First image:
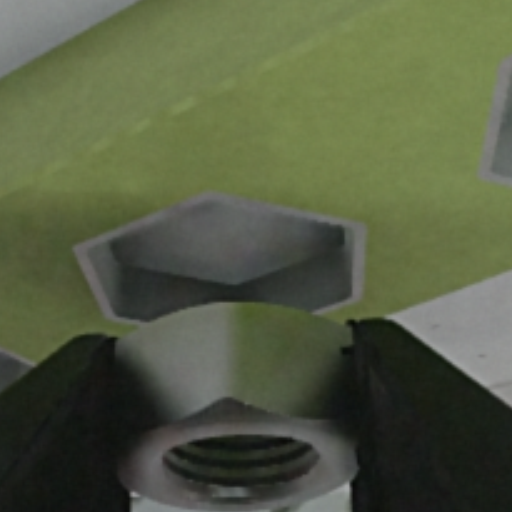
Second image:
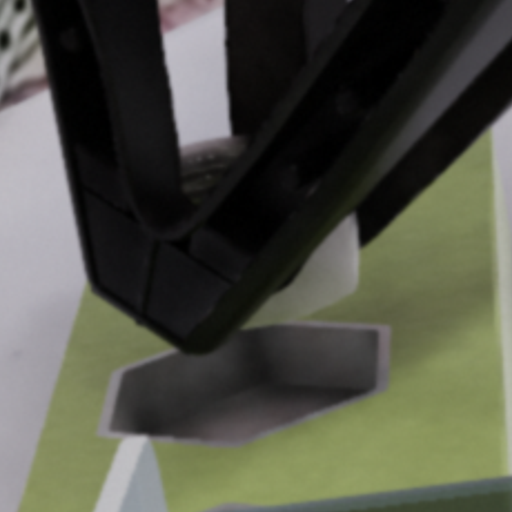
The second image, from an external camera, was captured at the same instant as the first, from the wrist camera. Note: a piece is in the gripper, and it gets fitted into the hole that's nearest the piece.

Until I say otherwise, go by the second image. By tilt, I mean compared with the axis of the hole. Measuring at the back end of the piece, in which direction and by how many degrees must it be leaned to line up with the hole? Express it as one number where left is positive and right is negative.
+5.4°
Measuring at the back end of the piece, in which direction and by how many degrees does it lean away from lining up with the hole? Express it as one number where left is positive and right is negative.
-5.4°
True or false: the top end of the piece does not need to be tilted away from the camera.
False
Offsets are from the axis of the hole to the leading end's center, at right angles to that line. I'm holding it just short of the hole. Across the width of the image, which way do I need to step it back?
To the left.
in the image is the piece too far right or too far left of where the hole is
too far right
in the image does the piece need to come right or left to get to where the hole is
left
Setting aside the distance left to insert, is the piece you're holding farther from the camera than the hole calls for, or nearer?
Nearer
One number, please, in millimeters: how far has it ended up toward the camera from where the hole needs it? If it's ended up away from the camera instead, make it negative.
+2.3 mm
